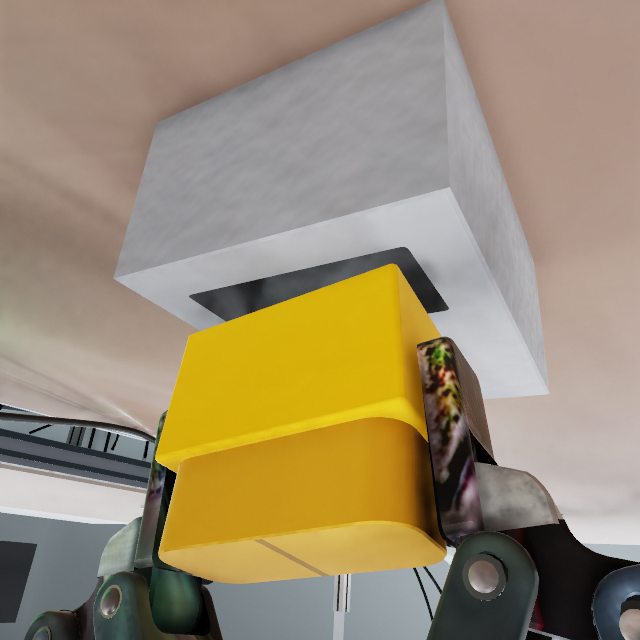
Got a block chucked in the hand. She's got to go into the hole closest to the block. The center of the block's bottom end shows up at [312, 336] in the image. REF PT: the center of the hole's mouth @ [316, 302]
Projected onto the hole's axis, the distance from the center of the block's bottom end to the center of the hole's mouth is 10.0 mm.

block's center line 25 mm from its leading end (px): [306, 418]
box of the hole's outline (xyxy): [186, 245, 450, 341]
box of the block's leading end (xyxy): [186, 261, 443, 391]
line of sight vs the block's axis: 52°
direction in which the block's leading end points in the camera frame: [0.05, -0.77, 0.64]
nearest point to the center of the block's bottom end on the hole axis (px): [313, 335]
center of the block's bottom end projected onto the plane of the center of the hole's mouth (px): [315, 303]
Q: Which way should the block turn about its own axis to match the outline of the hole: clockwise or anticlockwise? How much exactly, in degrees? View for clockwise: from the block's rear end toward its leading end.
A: 2° clockwise
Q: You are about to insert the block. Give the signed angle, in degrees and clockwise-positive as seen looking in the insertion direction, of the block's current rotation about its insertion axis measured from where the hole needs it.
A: -2°
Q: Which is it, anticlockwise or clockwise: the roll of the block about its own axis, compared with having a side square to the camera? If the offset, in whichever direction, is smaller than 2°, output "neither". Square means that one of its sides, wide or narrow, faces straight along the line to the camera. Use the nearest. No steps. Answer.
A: anticlockwise
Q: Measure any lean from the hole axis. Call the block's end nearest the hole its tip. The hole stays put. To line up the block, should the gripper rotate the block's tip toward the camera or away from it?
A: Rotate the tip 14° toward the camera.
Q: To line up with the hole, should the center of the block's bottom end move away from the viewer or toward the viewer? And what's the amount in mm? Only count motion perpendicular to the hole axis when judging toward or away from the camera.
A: 0.8 mm toward
